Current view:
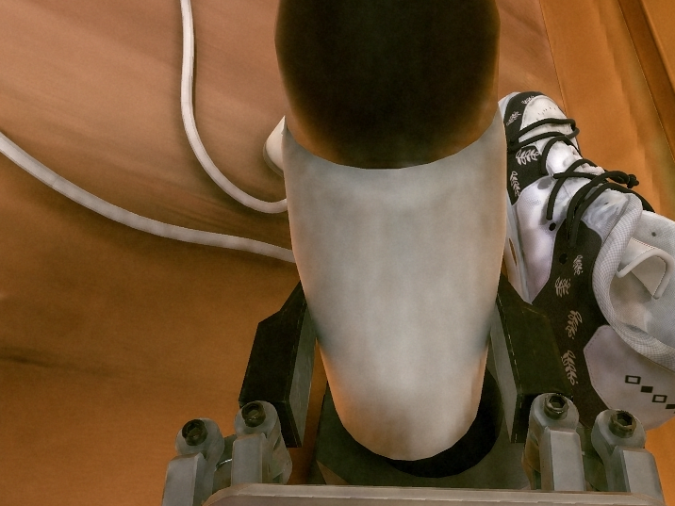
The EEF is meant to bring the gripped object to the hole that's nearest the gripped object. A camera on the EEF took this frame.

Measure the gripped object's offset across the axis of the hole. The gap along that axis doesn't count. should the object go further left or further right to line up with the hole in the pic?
further right
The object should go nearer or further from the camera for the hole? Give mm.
Nearer, 0.6 mm.
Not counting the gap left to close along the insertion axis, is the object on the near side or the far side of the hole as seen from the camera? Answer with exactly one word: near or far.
far
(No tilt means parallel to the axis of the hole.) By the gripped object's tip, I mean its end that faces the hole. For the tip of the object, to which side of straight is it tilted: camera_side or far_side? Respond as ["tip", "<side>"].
["tip", "camera_side"]
